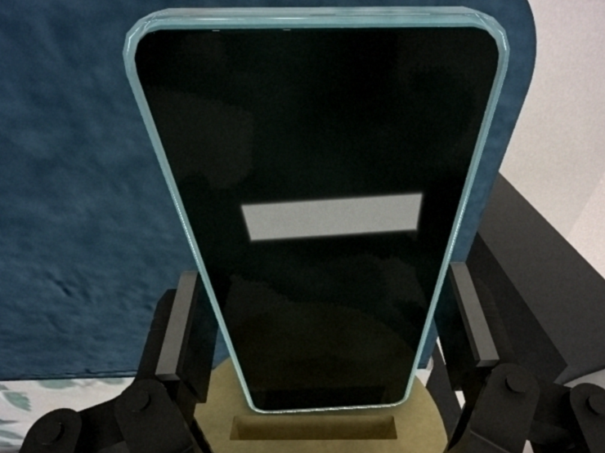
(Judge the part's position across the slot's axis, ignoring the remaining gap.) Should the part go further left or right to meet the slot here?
left
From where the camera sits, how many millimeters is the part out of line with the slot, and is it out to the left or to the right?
5.9 mm, to the right
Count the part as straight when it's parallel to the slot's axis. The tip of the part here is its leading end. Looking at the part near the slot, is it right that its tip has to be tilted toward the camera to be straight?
Yes
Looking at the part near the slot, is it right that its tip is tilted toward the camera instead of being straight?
No
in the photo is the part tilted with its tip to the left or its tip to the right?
right
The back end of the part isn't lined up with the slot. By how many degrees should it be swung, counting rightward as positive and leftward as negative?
+3.8°
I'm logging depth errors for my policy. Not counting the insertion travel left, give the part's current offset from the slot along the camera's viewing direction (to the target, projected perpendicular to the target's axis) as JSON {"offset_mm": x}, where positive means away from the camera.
{"offset_mm": 13.1}
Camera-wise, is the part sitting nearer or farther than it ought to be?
farther
